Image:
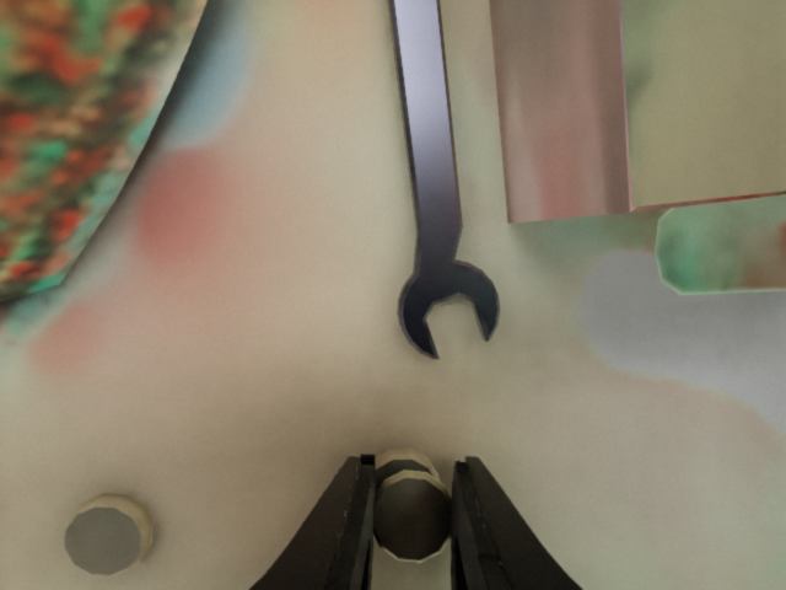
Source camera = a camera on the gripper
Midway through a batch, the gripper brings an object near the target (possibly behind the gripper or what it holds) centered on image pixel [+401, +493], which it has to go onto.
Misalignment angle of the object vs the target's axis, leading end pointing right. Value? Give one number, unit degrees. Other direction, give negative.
3.3

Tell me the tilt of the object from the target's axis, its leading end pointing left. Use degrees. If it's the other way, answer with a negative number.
-3.3

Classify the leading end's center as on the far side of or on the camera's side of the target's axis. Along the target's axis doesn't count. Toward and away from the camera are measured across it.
far side

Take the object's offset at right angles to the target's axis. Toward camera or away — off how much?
2.1 mm away from the camera.

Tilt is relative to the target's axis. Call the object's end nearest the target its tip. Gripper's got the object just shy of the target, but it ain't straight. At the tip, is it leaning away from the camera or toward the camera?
Away

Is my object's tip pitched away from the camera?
Yes.

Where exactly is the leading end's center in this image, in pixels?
(412, 511)

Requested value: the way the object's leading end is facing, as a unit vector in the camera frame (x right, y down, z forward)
[0.03, 0.14, 0.99]

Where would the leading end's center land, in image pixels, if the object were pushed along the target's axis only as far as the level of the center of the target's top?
(410, 501)
